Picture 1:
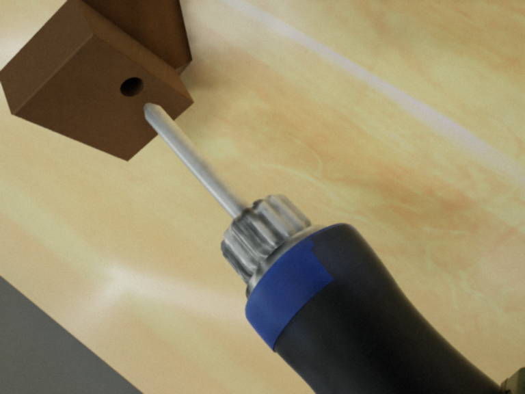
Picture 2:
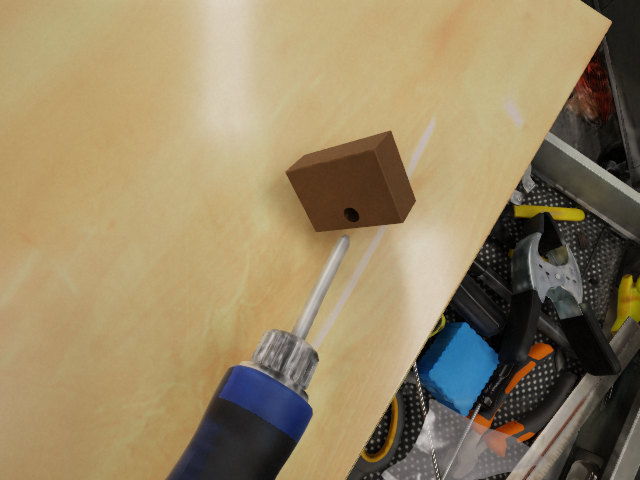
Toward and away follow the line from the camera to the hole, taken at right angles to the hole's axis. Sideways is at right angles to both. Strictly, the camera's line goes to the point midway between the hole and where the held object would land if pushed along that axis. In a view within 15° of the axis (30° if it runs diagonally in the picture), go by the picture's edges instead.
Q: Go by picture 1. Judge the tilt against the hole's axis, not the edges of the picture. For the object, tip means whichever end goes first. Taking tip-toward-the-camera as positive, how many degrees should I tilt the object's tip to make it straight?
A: 2 degrees

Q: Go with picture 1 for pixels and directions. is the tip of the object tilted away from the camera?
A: yes

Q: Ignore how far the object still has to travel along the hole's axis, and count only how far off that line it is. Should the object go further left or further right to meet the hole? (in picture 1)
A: left

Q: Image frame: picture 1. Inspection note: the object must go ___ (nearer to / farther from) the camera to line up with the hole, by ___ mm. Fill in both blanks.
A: Farther from, 4.2 mm

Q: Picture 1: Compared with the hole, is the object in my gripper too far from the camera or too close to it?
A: It's too close to the camera.

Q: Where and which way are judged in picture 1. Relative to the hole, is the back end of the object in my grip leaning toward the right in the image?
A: Yes
